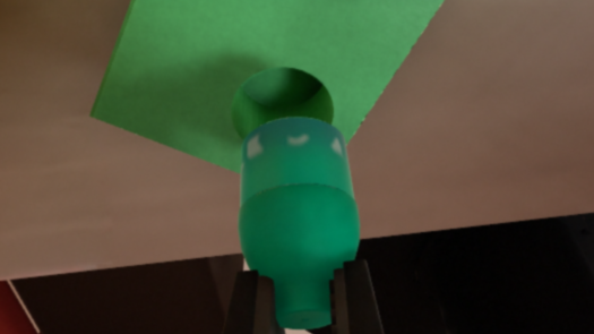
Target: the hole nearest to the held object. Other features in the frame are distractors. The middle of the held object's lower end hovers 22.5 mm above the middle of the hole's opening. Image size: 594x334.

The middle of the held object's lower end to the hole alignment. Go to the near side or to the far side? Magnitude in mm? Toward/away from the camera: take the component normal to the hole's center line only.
5.3 mm to the far side

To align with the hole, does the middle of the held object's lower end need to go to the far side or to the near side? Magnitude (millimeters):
5.3 mm to the far side

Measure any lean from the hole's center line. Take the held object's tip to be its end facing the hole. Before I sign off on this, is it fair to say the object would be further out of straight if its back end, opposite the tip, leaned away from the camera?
Yes

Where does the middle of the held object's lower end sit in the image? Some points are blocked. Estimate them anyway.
[293, 145]

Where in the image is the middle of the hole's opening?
[282, 113]

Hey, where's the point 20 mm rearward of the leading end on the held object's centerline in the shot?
[298, 224]

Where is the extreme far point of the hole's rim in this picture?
[283, 155]

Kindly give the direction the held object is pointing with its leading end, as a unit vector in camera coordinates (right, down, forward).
[-0.06, -0.88, 0.48]

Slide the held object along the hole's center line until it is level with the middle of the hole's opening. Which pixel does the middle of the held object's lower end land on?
[291, 95]

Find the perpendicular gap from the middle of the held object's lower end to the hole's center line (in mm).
5.8
